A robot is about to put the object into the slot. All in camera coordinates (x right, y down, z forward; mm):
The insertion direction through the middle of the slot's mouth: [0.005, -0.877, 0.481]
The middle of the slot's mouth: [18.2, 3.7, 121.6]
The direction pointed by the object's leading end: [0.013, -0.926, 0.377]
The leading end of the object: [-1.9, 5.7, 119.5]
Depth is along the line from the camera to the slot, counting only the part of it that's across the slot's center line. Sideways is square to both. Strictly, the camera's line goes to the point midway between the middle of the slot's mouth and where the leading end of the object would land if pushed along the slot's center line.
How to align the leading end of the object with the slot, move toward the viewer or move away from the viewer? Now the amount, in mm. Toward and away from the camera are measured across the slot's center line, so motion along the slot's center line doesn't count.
Away, 2.4 mm
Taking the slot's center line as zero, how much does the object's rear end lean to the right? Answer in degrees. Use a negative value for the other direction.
-1
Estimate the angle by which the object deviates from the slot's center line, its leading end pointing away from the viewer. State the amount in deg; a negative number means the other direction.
-7
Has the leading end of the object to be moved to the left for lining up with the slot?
No
